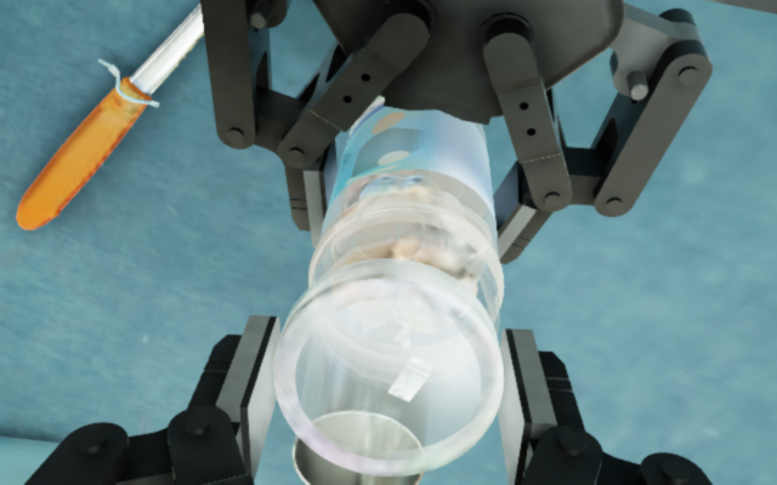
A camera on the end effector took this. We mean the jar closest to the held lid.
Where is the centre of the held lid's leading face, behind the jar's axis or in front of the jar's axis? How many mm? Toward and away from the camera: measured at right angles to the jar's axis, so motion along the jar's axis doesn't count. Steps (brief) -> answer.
Leading end at (389, 360), jar at (400, 317)
Gap along the axis ≈ 14.3 mm
Pushed straight on, it lands at (392, 325)
Its miss has a component of 8.7 px away from the viewer
Scale that way ≈ 2.98 px/mm
Offset = 8.7 / 2.98 = 2.9 mm
Answer: 2.9 mm behind
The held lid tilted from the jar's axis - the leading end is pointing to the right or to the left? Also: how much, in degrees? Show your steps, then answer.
Leading end at (389, 360)
10 mm back along its center line: (387, 381)
If it were straight, that would be at (386, 387)
The difference has a component of 0.3 px to the right
At about 4.16 px/mm, that's 0.3 / 4.16 = 0.1 mm
Its tail end leans asin(0.1 / 10) = 1° that way, so its leading end points to the left
Answer: 1 degree left
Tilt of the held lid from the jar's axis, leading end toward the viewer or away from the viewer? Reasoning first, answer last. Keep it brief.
If it were straight, the held lid would be seen about 40° from end-on
It's seen about 30° from end-on
Its tail end leans 40 - 30 = 10° toward the viewer, so its leading end points away from the viewer
Answer: away
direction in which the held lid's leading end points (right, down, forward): [0.04, -0.36, 0.93]
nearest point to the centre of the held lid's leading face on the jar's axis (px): (397, 351)
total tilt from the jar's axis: 10 degrees
